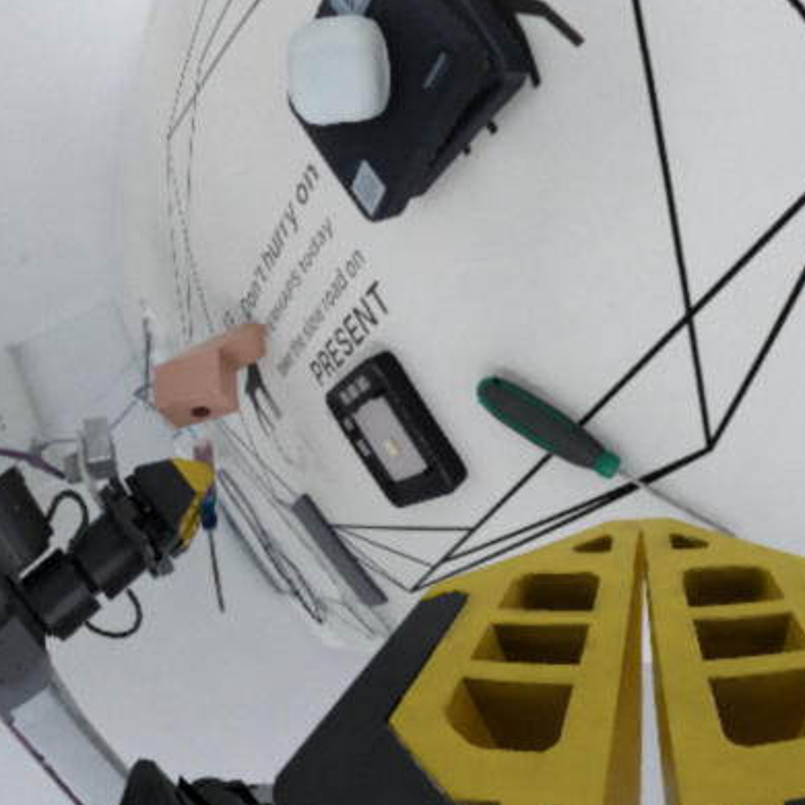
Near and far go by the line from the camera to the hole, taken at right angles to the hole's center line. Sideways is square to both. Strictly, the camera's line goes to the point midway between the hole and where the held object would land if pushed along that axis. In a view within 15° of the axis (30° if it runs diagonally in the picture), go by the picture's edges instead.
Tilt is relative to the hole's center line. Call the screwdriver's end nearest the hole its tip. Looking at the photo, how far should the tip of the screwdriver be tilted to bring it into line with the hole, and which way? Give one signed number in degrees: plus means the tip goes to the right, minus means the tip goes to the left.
-3°
